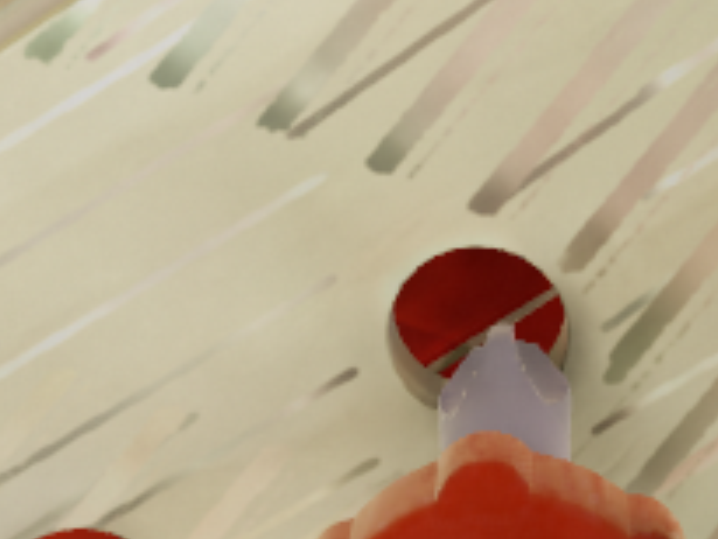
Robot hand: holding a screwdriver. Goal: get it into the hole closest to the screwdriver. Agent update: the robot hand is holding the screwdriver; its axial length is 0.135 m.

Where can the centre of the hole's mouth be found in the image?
(477,334)
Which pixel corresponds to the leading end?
(505,352)
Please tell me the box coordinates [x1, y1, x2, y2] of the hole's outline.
[388, 247, 567, 419]
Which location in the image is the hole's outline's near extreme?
(479,246)
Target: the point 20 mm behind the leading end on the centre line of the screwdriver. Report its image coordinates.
(505,434)
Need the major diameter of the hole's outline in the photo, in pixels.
180
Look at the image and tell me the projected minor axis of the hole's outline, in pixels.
172
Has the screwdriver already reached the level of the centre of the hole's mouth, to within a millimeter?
Yes
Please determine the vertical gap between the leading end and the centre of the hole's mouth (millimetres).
0.1
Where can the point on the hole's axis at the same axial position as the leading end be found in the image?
(477,334)
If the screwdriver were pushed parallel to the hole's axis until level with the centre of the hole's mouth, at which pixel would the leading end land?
(505,352)
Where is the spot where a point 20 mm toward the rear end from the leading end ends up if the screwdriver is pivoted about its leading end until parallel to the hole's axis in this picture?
(505,434)
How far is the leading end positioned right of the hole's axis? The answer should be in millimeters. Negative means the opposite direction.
2.3
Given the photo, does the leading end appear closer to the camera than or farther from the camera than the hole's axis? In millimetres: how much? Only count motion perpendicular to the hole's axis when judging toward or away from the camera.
1.5 mm farther
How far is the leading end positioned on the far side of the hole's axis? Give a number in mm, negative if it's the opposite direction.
1.5
